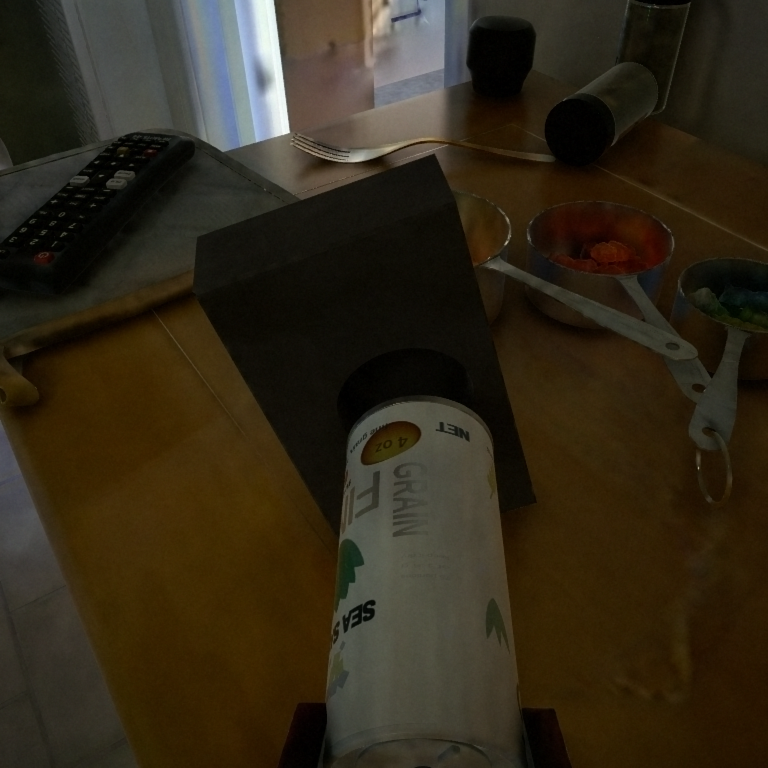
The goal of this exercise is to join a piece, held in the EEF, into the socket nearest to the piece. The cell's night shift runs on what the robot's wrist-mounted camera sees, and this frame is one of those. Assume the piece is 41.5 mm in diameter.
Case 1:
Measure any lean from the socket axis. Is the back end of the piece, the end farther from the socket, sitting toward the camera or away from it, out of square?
Toward the camera
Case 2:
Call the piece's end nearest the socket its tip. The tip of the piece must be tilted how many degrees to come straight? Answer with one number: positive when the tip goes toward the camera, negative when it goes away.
+2°
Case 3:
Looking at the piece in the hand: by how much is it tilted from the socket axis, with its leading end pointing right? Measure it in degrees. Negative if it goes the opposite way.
9
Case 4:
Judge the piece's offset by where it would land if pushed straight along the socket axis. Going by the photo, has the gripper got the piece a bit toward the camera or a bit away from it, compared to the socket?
A bit toward the camera, 1.6 mm.
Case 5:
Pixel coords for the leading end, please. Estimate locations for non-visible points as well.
(419, 449)
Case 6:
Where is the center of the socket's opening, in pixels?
(405, 403)
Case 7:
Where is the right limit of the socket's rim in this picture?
(473, 386)
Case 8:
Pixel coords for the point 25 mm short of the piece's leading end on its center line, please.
(420, 518)
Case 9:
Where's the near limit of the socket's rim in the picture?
(393, 350)
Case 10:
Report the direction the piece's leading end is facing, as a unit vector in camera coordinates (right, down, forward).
[0.03, -0.65, 0.76]
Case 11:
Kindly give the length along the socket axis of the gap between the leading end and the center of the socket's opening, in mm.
21.6
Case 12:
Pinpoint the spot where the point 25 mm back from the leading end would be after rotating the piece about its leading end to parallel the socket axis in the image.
(436, 517)
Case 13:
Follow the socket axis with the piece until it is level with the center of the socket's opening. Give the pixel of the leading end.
(407, 398)
